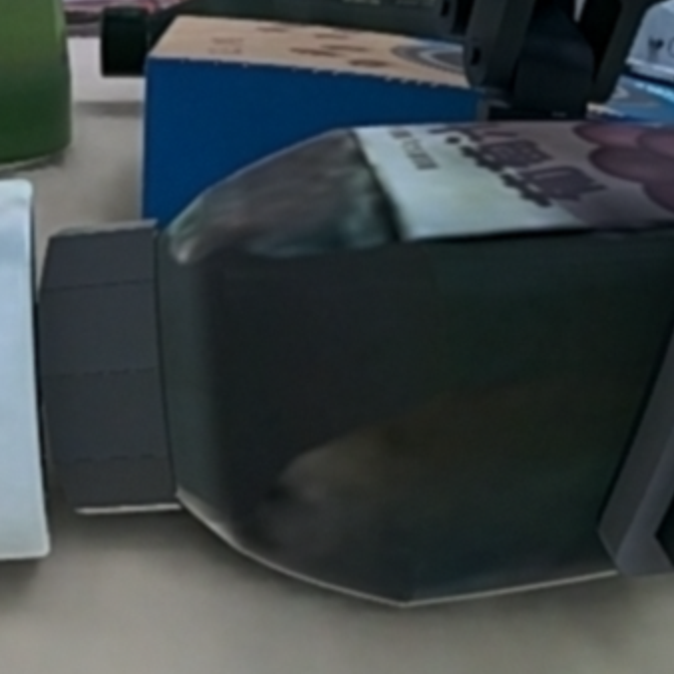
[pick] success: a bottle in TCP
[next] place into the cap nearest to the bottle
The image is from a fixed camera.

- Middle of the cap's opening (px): [36, 367]
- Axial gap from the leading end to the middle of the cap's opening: 4.5 mm
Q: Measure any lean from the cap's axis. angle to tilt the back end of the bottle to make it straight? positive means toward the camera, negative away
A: -13°
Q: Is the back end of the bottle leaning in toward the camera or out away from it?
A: toward
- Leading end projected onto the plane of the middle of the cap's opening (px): [38, 373]
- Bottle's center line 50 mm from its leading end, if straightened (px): [425, 353]
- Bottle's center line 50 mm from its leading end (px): [456, 339]
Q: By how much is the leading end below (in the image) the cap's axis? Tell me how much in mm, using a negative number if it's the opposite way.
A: 0.7
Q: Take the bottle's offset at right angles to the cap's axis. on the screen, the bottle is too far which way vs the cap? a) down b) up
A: a
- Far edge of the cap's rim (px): [40, 368]
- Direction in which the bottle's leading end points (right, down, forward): [-0.99, 0.08, 0.05]
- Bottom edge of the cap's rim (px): [47, 533]
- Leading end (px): [73, 371]
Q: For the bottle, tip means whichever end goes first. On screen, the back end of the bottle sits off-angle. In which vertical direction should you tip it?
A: Down
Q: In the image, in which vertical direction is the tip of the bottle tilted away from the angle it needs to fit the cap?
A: Down
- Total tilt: 13 degrees
